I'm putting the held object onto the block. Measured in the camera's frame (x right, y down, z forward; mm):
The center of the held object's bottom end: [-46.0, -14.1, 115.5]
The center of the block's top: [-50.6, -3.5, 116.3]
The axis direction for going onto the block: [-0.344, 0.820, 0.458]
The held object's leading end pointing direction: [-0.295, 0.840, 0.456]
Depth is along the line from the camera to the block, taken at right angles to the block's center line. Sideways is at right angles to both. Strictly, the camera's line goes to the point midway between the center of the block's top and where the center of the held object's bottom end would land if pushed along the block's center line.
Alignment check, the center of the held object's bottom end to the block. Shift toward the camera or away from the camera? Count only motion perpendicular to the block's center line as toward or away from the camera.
Toward
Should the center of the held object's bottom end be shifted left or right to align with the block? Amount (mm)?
Left, 2.2 mm
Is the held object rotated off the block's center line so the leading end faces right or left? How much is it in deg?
Right, 3°
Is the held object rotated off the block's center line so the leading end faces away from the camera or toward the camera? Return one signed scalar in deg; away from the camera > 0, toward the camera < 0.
-1
